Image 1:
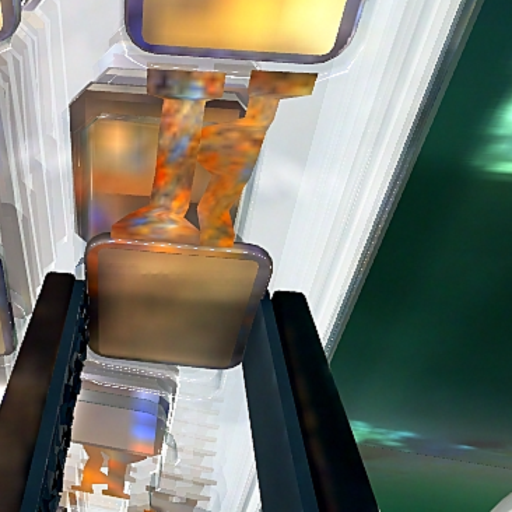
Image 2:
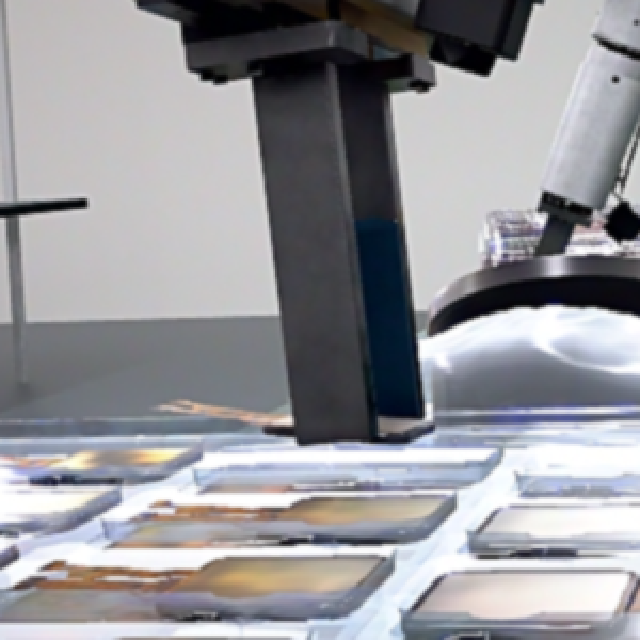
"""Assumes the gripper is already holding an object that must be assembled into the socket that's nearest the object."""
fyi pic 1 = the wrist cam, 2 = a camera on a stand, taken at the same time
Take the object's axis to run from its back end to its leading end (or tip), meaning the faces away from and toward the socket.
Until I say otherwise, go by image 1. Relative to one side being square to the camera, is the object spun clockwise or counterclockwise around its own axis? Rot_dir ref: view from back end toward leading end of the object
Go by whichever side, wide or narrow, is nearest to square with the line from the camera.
clockwise

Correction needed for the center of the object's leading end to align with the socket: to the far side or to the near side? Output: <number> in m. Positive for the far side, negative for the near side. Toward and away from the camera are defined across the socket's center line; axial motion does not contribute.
0.0005

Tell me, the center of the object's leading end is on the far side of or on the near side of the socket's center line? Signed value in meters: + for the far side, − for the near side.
-0.0005

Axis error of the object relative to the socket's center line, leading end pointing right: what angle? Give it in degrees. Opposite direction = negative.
-4

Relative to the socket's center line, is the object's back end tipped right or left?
right

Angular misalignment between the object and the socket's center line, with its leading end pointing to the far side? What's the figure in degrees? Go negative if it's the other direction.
-5

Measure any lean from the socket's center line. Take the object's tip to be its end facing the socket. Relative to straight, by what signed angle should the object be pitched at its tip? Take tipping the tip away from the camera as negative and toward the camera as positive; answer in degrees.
-5°
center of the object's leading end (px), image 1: x=170, y=302
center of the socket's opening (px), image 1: x=154, y=284
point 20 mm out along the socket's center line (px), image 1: x=143, y=360
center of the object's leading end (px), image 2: x=350, y=432
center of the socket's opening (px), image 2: x=348, y=454
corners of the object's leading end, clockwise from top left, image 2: x=255, y=435, x=301, y=420, x=439, y=430, x=404, y=446
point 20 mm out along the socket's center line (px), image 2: x=344, y=376
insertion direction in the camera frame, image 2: [0.05, 1.00, 0.04]
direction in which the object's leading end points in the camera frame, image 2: [-0.04, 1.00, 0.00]
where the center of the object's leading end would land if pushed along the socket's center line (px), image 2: x=351, y=452
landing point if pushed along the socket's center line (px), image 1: x=172, y=285

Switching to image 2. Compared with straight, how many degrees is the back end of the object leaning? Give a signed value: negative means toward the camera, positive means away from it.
+2°

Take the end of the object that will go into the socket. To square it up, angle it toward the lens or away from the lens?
Away from the lens
